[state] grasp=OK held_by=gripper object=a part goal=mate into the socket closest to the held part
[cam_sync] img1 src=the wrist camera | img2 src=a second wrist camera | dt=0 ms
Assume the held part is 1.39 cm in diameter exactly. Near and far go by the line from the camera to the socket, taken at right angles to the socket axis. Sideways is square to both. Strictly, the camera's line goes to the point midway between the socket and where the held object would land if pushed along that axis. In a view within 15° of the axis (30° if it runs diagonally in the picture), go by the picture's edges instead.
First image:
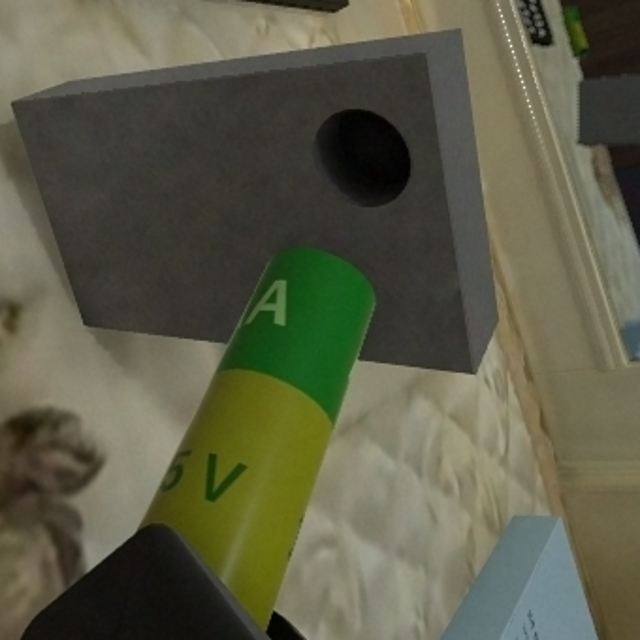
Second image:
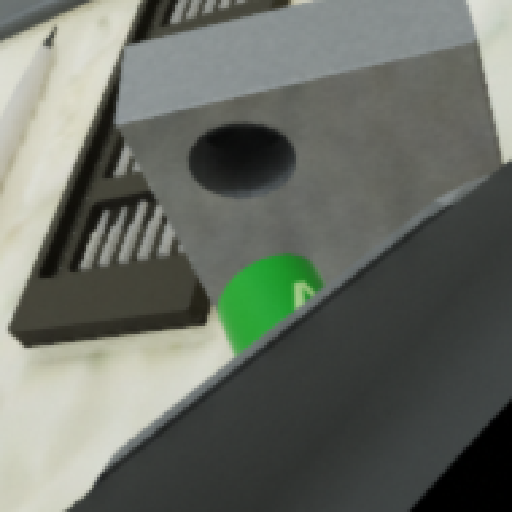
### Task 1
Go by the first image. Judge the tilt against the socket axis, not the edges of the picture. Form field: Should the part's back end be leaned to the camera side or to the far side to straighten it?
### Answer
The back end should be leaned 12.0° to the camera side.
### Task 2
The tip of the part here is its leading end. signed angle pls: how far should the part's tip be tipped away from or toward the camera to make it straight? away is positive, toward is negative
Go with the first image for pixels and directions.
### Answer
+12.0°
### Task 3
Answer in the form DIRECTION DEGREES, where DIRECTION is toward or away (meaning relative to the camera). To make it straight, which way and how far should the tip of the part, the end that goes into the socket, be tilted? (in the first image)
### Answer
away 12.0
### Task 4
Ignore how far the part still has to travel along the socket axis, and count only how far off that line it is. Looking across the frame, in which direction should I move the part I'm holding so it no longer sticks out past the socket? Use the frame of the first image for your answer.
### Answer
To the left.
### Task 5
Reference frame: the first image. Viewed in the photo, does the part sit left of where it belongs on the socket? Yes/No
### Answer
No
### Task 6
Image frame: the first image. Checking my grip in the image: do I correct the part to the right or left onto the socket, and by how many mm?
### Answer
Left, 8.1 mm
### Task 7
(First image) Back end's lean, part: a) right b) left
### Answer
a
